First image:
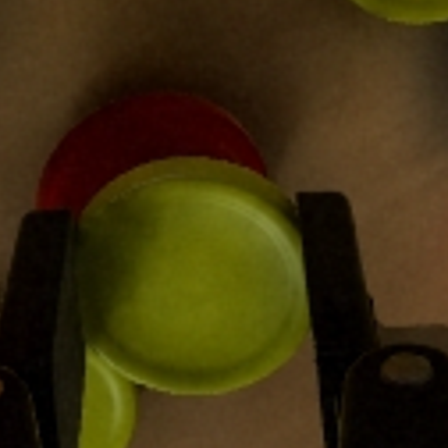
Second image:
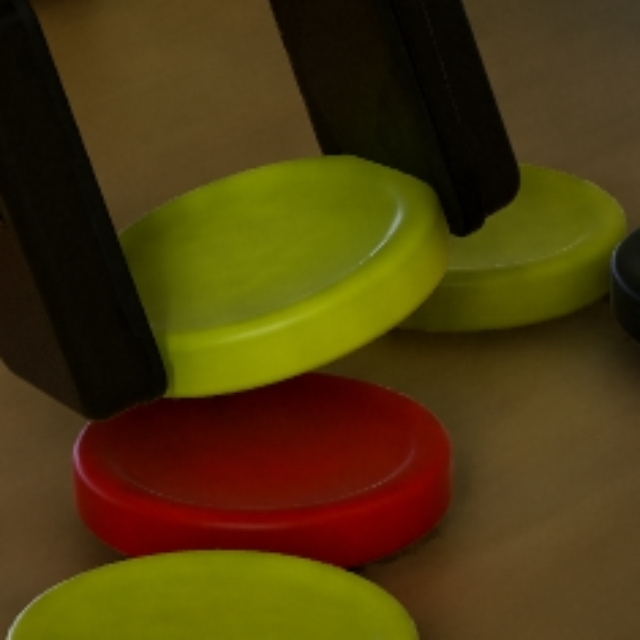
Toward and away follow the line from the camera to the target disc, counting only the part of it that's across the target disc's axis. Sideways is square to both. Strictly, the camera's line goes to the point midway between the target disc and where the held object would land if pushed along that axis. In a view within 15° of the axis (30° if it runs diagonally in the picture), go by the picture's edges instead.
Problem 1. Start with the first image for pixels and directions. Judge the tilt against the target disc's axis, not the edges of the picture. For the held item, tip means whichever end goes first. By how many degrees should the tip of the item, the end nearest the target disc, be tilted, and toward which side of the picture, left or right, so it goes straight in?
13° to the left

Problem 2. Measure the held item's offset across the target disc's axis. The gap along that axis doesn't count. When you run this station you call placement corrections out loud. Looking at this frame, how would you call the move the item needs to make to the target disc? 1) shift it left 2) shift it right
1

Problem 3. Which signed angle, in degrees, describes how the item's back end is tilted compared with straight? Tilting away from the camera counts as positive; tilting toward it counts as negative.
-10°

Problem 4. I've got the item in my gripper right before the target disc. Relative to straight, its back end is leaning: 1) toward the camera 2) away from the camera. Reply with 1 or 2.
1
